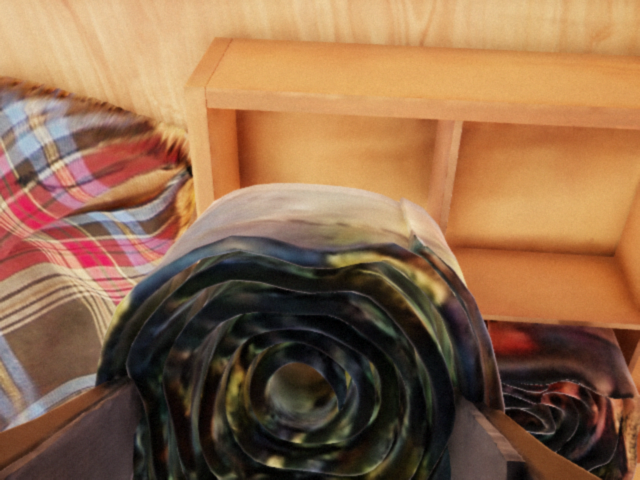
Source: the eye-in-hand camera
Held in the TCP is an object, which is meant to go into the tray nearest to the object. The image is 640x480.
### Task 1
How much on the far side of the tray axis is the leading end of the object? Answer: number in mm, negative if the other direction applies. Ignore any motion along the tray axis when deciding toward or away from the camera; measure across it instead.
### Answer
-0.3
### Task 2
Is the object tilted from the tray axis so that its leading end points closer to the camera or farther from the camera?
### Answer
Farther
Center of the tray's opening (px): (326, 218)
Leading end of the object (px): (315, 315)
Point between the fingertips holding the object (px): (301, 370)
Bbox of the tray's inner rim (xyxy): [206, 106, 456, 311]
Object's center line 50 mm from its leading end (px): (302, 402)
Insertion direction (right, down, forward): [0.08, -0.58, 0.81]
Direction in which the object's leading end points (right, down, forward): [0.05, -0.28, 0.96]
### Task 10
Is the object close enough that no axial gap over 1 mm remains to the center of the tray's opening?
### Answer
No
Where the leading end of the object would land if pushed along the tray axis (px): (327, 217)
